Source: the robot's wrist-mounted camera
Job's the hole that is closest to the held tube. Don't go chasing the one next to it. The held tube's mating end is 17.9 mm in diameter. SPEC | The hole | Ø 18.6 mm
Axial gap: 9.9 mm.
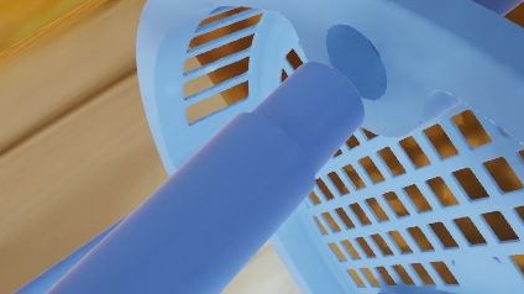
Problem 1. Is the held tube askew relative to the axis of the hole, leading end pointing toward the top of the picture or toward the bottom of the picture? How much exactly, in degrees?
up, 9°
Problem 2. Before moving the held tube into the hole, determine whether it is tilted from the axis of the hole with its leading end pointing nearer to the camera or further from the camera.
further
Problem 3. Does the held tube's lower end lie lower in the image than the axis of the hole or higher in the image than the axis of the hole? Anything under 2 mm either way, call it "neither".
lower
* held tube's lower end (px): (331, 94)
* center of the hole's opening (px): (355, 63)
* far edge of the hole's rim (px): (338, 75)
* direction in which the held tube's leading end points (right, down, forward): [0.61, -0.64, 0.47]
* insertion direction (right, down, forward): [0.74, -0.55, 0.38]
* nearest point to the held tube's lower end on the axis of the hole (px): (322, 85)
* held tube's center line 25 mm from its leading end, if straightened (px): (240, 158)
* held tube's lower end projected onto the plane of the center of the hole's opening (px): (364, 71)
